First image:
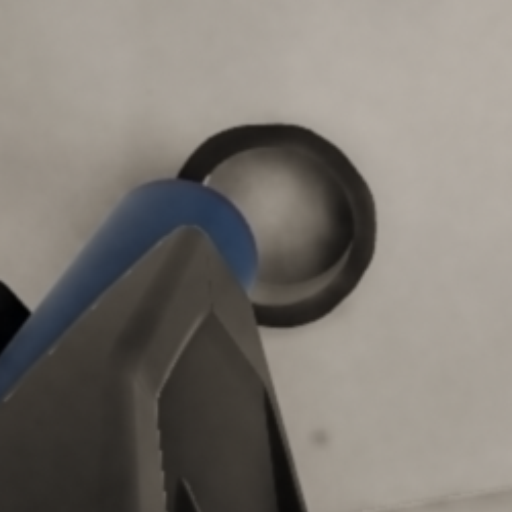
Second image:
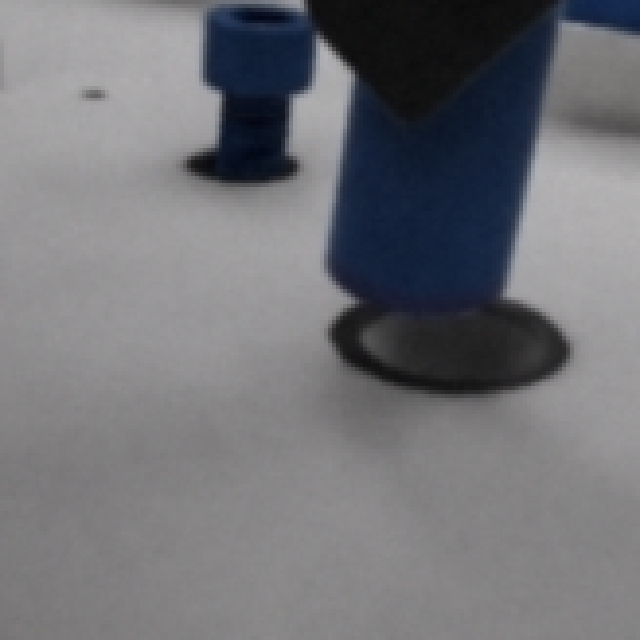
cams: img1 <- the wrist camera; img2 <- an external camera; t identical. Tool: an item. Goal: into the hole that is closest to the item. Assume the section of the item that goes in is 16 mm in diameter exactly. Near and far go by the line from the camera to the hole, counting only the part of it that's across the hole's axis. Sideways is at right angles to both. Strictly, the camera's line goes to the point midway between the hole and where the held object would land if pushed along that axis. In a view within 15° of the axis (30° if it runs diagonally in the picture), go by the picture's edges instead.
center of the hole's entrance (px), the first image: (271, 227)
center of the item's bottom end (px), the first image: (178, 254)
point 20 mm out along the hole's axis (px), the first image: (244, 281)
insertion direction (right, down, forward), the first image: [0.19, -0.28, 0.94]
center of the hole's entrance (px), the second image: (452, 337)
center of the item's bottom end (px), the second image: (416, 273)
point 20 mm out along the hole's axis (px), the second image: (474, 134)
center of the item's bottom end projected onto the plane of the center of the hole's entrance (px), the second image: (407, 370)
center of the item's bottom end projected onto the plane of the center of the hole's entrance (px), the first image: (194, 231)
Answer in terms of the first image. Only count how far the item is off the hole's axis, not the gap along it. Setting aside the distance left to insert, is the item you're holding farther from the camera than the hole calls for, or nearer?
Farther
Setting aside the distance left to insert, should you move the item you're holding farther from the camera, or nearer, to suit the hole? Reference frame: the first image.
Nearer
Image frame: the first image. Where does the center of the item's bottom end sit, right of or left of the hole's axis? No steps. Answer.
left
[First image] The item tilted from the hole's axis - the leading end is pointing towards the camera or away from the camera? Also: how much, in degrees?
towards, 5.6°
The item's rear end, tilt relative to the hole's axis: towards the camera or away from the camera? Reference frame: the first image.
away
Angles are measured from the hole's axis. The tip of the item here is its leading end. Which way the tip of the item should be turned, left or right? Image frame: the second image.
It should be turned to the right.
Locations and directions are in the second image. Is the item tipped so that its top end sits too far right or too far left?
right
